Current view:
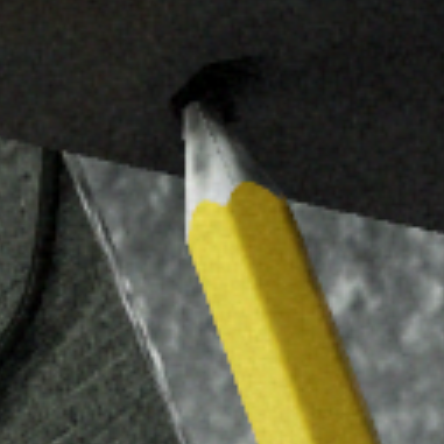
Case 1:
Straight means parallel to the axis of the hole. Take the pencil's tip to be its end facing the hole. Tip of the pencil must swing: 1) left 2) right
1

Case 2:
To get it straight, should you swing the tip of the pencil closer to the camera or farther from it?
closer

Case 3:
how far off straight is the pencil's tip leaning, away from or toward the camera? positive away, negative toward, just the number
+8°

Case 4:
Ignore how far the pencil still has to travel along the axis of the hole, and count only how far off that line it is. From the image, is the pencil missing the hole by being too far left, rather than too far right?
Yes

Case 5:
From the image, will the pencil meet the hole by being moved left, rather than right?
No

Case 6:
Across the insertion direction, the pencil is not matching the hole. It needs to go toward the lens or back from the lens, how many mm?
Back from the lens, 1.9 mm.
